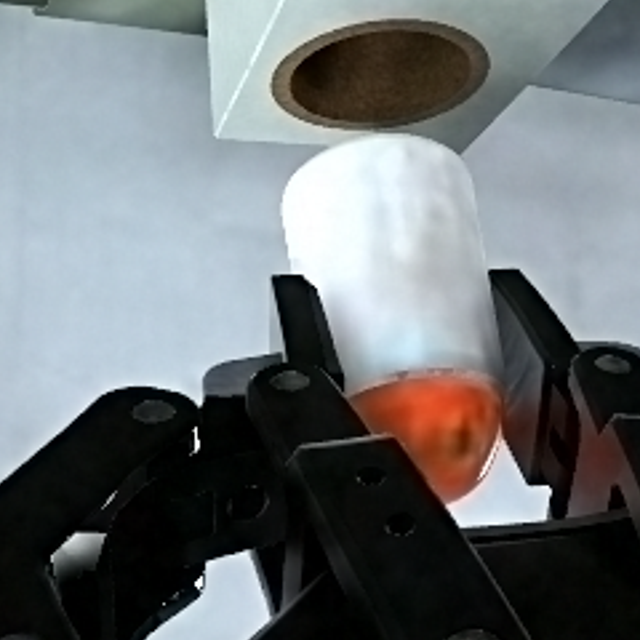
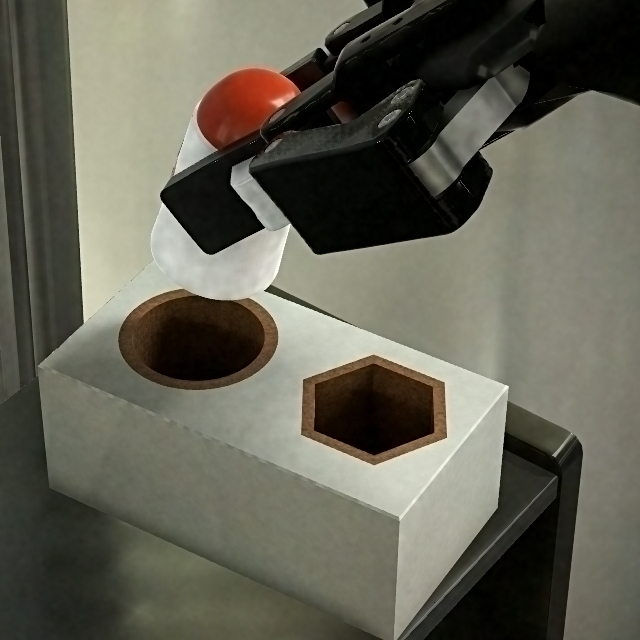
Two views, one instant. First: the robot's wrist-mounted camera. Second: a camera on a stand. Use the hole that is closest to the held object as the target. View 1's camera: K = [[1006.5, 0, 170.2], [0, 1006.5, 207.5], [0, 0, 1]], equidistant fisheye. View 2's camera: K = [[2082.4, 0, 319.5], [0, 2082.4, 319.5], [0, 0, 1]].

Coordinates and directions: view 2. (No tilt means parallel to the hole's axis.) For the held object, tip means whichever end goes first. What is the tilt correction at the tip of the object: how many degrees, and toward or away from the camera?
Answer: 6° toward the camera
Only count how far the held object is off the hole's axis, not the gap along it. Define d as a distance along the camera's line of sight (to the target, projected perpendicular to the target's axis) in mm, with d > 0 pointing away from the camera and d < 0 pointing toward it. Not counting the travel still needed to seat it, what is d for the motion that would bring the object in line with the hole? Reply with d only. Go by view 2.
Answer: -2.9
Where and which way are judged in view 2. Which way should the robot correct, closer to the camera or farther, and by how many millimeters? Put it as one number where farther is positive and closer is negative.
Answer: -2.9 mm
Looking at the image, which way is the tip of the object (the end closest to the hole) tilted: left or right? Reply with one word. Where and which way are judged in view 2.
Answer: left
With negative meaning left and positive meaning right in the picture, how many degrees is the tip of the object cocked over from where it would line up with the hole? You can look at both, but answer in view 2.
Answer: -14°
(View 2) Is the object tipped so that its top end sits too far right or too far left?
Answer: right
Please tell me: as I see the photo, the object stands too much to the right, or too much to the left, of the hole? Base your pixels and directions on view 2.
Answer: Too much to the right
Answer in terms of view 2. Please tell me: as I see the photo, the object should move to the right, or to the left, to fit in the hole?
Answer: To the left
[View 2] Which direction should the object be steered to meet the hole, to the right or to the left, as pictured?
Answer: It should be steered to the left.
